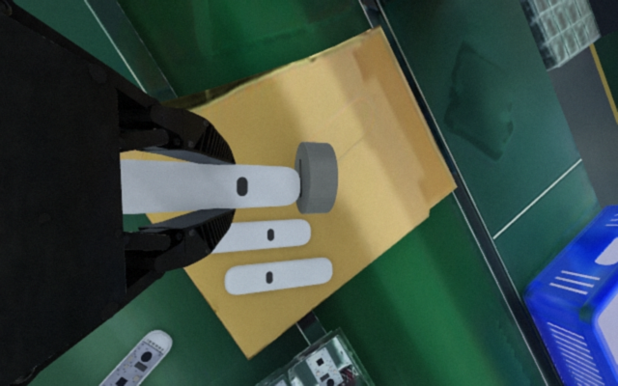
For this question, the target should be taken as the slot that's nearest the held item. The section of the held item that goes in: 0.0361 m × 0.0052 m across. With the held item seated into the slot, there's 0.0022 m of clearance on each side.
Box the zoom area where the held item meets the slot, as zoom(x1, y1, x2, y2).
zoom(170, 70, 360, 260)
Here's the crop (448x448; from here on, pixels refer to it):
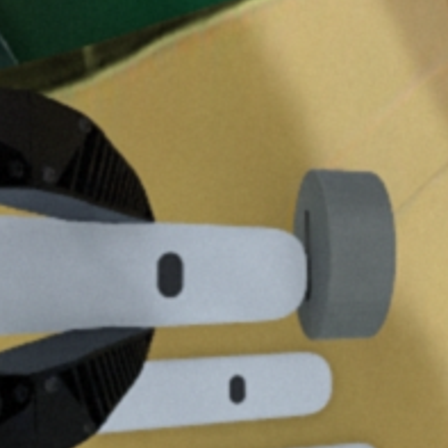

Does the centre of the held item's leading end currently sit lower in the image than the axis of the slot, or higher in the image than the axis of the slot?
Lower

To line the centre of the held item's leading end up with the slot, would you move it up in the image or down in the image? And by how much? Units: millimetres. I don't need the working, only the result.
Up, 8 mm

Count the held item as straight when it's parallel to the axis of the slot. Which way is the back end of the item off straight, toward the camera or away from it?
Toward the camera, by 15.3°.

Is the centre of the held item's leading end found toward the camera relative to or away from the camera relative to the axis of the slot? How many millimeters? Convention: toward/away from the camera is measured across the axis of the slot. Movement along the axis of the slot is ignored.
Hard to tell from this view: probably between 7 mm toward and 12 mm away. A closer look or another angle would help.

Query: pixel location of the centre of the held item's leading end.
(306, 274)

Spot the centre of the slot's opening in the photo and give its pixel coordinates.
(307, 255)

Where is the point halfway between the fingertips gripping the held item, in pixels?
(121, 275)

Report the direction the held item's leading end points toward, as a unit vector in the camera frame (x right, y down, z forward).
[0.86, -0.02, 0.51]

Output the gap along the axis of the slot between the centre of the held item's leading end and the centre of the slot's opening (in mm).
1 mm

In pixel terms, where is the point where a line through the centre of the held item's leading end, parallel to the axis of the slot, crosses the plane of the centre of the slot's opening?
(309, 274)

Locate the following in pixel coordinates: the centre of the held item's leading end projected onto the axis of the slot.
(304, 255)
